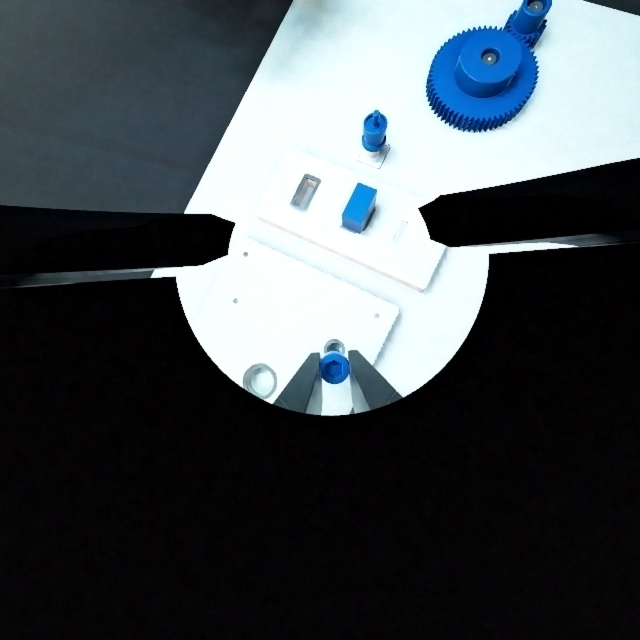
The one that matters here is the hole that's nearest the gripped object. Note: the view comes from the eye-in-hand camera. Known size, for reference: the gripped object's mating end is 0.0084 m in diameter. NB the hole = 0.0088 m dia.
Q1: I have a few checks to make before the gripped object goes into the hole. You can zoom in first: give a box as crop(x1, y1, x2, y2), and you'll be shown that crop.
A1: crop(280, 290, 380, 390)
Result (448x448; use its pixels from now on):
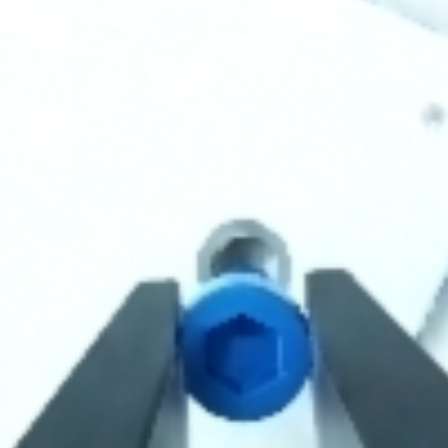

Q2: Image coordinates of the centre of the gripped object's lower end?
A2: (244,301)

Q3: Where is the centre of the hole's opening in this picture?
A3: (244,267)

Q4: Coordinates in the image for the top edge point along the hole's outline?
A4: (244,234)

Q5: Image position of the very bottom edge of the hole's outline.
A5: (244,301)

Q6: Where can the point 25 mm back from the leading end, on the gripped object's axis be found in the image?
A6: (243,342)

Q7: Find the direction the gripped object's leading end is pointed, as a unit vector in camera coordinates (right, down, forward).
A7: [0.05, -0.02, 1.00]

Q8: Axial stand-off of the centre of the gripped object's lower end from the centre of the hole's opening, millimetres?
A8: Unclear from nearly end-on: roughly 19 to 37 mm. A side view would settle it.

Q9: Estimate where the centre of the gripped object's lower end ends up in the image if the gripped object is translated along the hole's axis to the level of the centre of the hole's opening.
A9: (256,294)

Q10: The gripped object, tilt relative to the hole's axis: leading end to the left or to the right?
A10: Left

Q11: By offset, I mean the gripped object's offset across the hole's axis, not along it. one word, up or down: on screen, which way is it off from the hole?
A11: down

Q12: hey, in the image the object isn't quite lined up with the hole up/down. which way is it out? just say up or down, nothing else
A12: down

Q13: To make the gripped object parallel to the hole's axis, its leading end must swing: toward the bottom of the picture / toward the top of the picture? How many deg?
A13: Down, 7°

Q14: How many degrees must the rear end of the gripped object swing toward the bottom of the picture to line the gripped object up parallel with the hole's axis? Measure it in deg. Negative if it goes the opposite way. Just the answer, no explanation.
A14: -7

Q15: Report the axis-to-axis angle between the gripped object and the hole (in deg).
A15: 7°
